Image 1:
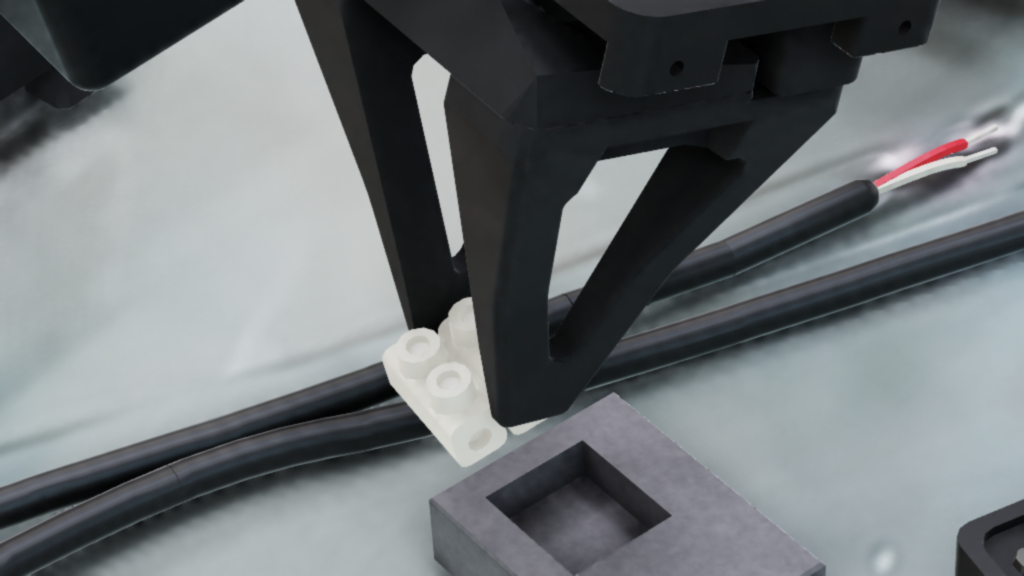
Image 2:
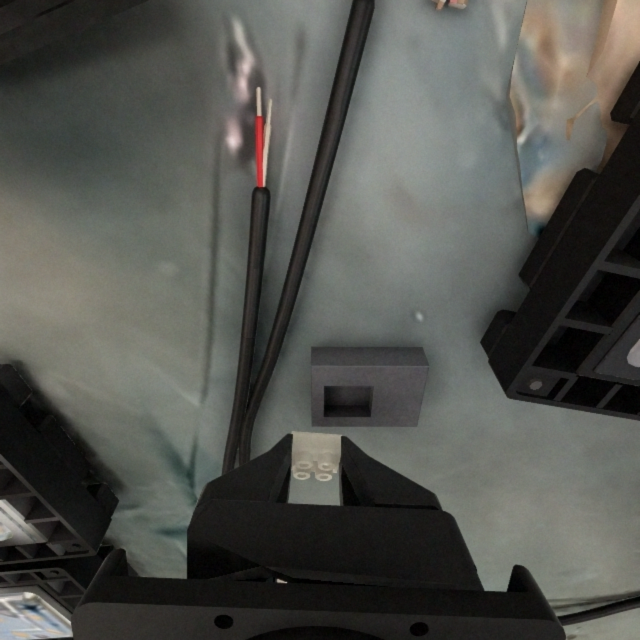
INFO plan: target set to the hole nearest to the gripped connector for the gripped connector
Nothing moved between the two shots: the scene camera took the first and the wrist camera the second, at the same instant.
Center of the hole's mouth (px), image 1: (578, 506)
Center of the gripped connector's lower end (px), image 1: (476, 400)
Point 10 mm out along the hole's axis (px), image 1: (576, 466)
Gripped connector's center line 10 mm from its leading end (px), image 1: (464, 363)
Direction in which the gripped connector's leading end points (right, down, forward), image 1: [0.19, 0.66, 0.72]
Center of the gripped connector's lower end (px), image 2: (314, 442)
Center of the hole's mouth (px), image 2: (348, 402)
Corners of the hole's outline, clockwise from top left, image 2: (323, 386), (374, 386), (370, 417), (323, 417)
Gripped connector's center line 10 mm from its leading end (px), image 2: (314, 462)
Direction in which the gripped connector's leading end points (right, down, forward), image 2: [0.01, -0.69, 0.73]
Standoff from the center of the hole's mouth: 18.8 mm
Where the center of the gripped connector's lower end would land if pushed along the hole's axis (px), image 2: (315, 413)
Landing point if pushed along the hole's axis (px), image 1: (482, 476)
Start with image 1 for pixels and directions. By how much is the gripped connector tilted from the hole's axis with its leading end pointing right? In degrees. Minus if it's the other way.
9
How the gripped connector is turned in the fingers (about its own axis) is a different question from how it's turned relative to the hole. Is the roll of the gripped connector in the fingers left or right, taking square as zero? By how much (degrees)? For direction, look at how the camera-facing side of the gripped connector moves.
4 degrees left
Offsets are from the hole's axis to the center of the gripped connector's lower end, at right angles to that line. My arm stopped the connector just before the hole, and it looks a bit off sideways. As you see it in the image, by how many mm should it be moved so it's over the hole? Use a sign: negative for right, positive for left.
-16.7 mm
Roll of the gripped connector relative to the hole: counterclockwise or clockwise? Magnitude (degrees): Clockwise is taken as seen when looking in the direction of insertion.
7 degrees clockwise
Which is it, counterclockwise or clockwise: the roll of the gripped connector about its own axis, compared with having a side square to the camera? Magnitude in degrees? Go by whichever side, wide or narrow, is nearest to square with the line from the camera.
19 degrees counterclockwise
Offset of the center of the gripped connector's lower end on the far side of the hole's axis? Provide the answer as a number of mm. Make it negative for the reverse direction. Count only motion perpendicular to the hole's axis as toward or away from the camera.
8.8
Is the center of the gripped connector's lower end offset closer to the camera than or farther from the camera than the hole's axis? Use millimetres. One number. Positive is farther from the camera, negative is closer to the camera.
8.8
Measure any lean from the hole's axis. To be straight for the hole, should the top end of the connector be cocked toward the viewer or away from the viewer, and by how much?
Away from the viewer, 6°
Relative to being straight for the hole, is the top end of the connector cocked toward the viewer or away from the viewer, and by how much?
Toward the viewer, 6°
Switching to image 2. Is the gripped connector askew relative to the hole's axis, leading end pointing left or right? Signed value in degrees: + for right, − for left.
1
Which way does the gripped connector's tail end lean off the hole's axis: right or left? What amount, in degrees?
1 degree left
